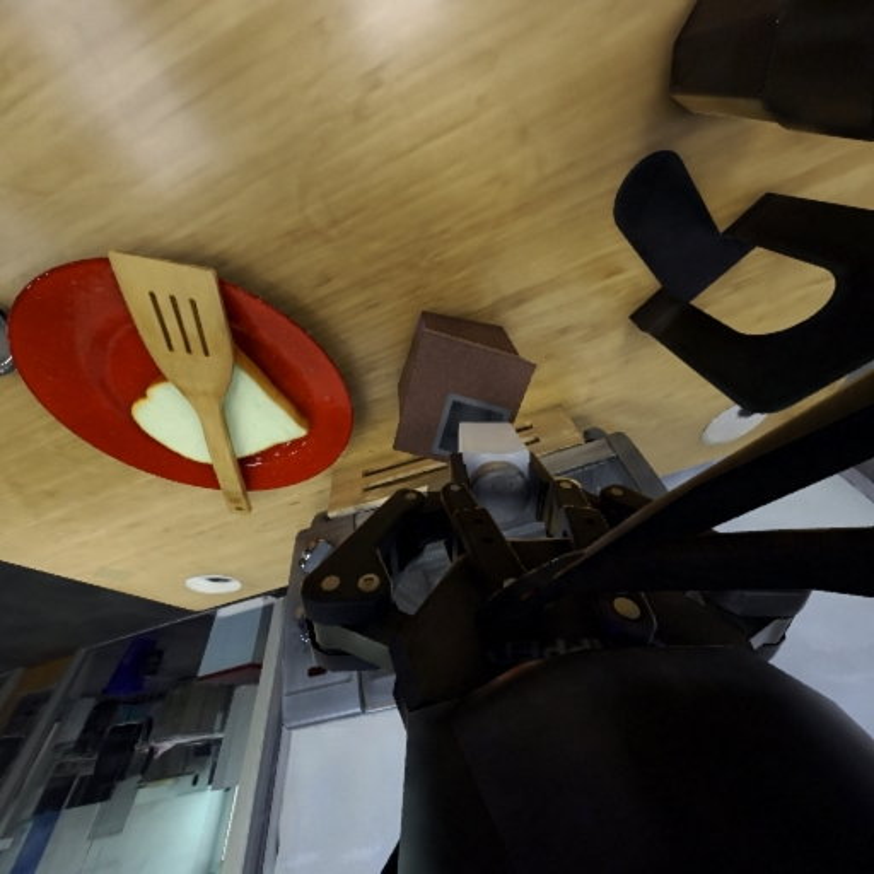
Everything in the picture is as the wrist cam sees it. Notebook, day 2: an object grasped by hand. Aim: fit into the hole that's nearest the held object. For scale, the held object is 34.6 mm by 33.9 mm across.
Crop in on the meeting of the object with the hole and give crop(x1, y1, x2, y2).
crop(380, 360, 560, 540)
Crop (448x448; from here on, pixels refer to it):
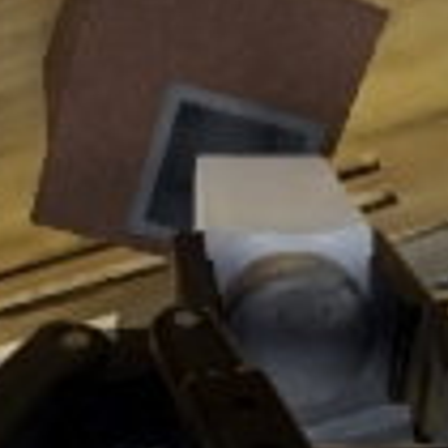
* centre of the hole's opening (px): (223, 178)
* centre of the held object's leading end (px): (256, 215)
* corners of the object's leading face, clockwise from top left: (195, 154), (324, 155), (314, 273), (193, 272)
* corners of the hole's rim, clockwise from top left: (180, 99), (308, 135), (264, 252), (143, 220)
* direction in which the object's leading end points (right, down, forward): [0.02, -0.34, 0.94]
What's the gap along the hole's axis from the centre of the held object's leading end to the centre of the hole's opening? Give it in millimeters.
Can't tell exactly from this far: about 13 to 36 mm. A closer look would help.
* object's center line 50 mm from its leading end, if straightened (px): (285, 307)
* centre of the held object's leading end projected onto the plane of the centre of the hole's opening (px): (248, 189)
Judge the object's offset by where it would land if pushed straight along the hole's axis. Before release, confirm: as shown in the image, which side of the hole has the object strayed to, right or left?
Right
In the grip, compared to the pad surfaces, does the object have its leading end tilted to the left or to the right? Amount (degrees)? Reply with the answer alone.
right, 2 deg
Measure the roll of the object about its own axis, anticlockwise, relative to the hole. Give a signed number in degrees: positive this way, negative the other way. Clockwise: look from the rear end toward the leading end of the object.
+16
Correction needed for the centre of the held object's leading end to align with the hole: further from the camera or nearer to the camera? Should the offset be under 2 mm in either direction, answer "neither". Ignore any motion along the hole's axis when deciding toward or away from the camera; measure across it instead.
nearer
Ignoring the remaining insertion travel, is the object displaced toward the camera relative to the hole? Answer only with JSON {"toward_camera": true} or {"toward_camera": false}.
{"toward_camera": false}
